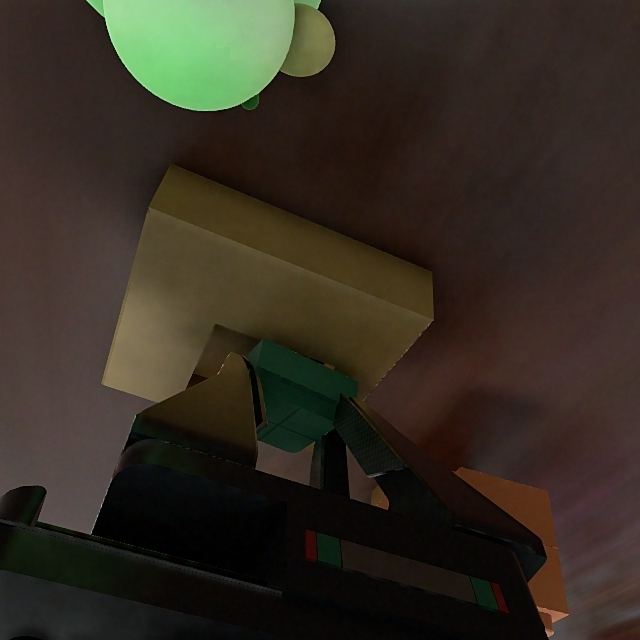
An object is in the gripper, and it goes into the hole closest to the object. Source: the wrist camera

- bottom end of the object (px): [286, 383]
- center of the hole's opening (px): [256, 380]
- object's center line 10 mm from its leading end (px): [280, 412]
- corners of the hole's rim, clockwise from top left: [215, 323], [335, 366], [290, 428], [183, 392]
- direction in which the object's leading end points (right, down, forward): [0.13, -0.77, 0.63]
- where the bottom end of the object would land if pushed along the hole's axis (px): [287, 378]
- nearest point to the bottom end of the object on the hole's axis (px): [254, 385]
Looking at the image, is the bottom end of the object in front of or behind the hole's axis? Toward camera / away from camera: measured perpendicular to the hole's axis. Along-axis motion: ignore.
in front
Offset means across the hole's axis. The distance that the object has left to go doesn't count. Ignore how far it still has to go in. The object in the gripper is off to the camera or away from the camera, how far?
To the camera, 4.0 mm.
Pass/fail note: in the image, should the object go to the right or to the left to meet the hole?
To the left
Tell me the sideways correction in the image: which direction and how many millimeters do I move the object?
Left, 9.0 mm
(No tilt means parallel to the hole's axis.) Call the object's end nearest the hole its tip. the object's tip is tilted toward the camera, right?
yes
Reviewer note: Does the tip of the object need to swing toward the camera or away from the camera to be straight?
The tip needs to swing 5° away from the camera.
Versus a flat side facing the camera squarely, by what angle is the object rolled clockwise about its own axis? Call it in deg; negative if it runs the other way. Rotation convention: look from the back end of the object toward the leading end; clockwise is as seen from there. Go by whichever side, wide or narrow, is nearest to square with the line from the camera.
+23
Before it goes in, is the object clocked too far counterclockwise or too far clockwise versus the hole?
clockwise
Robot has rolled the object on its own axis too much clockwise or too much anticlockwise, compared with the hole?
clockwise
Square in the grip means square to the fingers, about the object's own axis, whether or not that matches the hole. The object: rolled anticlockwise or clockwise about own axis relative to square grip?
clockwise
